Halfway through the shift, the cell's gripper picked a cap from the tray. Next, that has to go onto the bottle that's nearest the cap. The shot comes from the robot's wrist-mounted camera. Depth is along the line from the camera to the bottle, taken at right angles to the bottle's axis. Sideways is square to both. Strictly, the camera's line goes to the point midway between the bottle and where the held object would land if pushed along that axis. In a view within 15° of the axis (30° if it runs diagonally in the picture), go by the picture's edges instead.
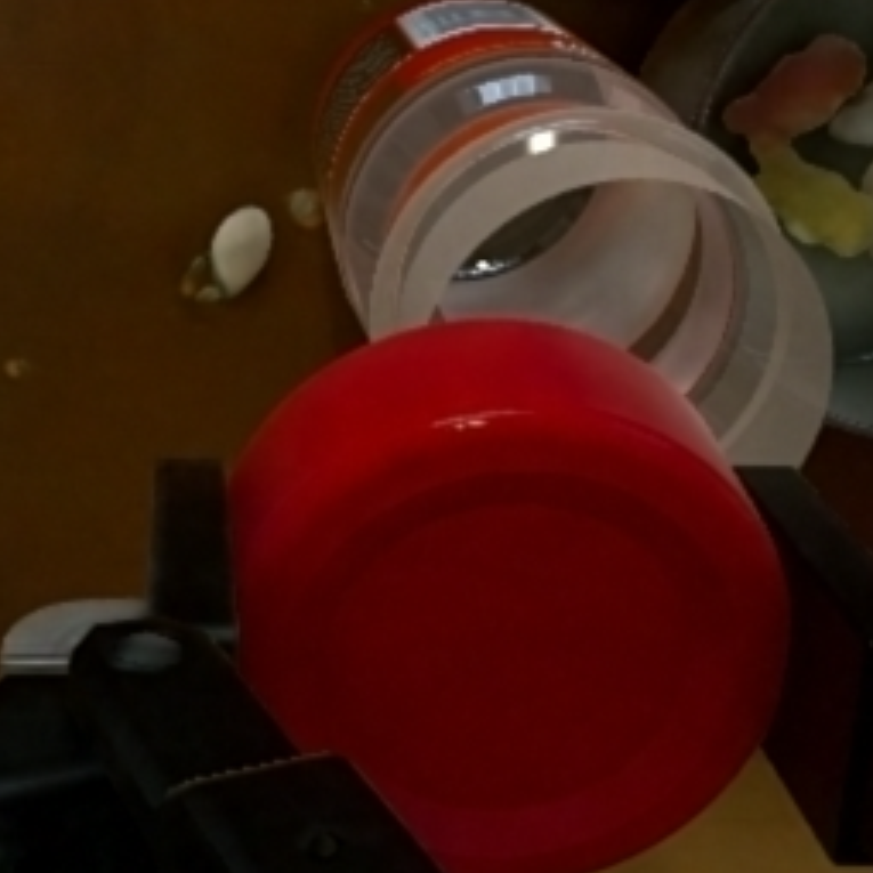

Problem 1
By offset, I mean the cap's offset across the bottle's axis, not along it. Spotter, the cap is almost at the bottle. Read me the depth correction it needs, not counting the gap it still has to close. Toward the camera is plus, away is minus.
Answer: +2.7 mm
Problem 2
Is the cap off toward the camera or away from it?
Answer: away
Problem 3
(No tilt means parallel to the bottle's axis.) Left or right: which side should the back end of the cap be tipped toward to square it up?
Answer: Right
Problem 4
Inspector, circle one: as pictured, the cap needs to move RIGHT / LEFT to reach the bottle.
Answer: Right
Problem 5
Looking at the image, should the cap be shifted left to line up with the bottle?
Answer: No
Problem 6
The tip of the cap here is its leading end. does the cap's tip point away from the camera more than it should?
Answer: no
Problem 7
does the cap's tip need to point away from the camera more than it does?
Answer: yes
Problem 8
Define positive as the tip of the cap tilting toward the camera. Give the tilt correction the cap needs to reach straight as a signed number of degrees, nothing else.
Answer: -4
